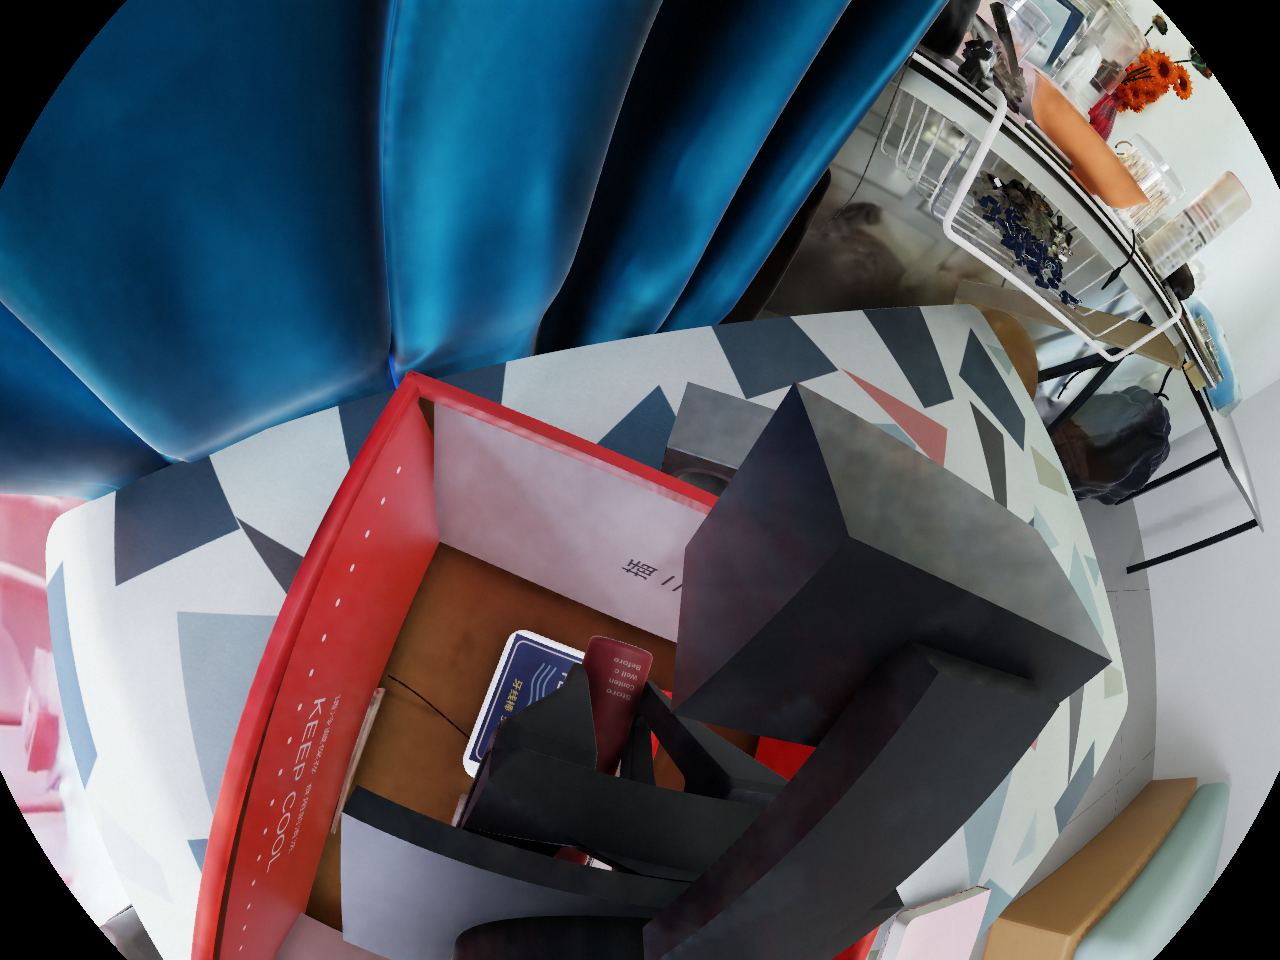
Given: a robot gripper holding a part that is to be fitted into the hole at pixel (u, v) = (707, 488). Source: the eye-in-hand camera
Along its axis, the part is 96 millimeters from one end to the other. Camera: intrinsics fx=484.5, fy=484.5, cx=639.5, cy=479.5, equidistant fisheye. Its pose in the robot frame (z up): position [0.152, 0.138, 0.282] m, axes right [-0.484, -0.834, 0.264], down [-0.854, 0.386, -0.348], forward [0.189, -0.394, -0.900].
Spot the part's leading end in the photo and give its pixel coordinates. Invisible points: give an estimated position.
(622, 644)

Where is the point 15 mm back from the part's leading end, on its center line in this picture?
(609, 685)

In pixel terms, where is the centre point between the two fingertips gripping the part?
(606, 686)

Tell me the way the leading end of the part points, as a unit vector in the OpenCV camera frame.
[0.30, -0.86, 0.41]

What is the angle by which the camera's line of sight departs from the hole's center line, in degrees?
64

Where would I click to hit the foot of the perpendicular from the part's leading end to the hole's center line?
(657, 660)

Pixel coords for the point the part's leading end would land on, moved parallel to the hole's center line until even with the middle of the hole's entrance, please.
(682, 458)

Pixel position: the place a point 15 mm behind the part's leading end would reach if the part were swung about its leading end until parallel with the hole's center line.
(609, 685)

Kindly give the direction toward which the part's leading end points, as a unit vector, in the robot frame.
[0.67, -0.74, 0.01]

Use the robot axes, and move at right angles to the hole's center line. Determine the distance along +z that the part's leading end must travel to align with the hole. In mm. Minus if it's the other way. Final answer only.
-16

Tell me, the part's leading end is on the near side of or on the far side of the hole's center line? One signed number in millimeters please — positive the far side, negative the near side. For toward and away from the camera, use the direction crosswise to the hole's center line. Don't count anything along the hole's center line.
-20

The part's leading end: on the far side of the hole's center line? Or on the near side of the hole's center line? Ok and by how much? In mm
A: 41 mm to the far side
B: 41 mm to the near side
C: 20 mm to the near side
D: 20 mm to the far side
C
